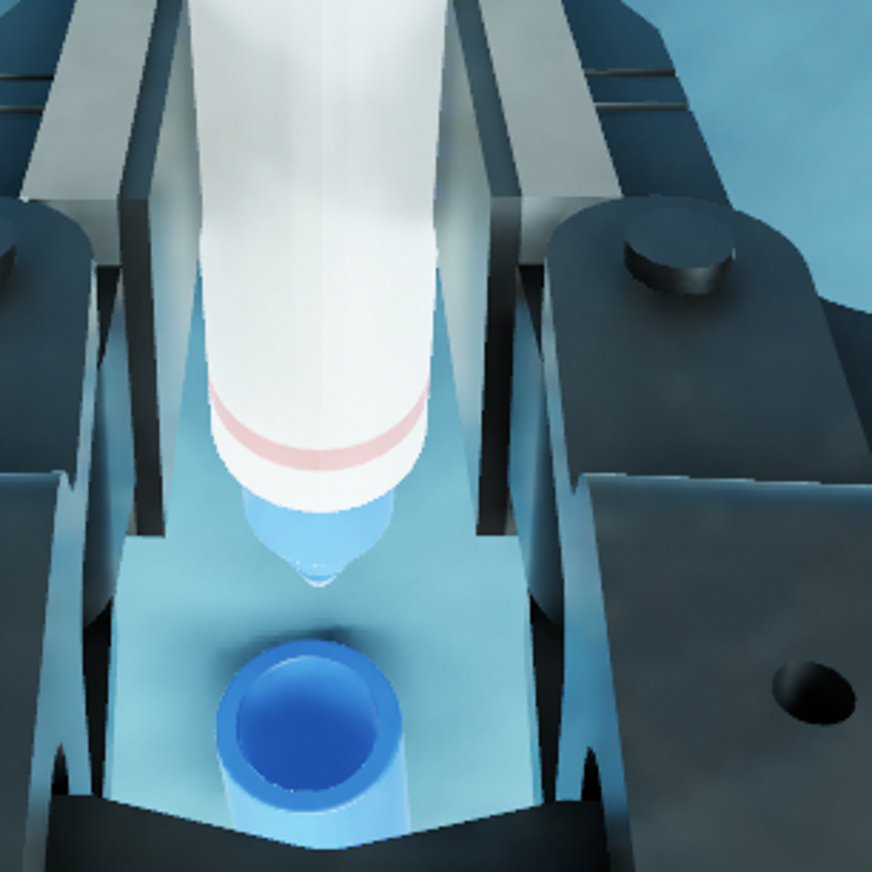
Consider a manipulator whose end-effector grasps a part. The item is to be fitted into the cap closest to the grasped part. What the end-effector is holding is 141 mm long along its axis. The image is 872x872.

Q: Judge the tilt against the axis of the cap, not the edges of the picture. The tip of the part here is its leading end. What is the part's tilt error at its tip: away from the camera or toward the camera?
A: The tip is off by 5° away from the camera.
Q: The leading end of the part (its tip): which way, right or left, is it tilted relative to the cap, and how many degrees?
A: Left, 4°
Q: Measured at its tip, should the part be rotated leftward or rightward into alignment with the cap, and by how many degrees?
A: Rightward, 4°
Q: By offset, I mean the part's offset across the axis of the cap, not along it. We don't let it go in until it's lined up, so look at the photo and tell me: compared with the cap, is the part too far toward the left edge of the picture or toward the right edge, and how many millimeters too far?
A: Toward the right edge, 3 mm
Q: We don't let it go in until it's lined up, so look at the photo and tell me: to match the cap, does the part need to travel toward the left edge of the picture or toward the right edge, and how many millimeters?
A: Toward the left edge, 3 mm
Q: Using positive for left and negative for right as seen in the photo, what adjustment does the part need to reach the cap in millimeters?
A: +3 mm
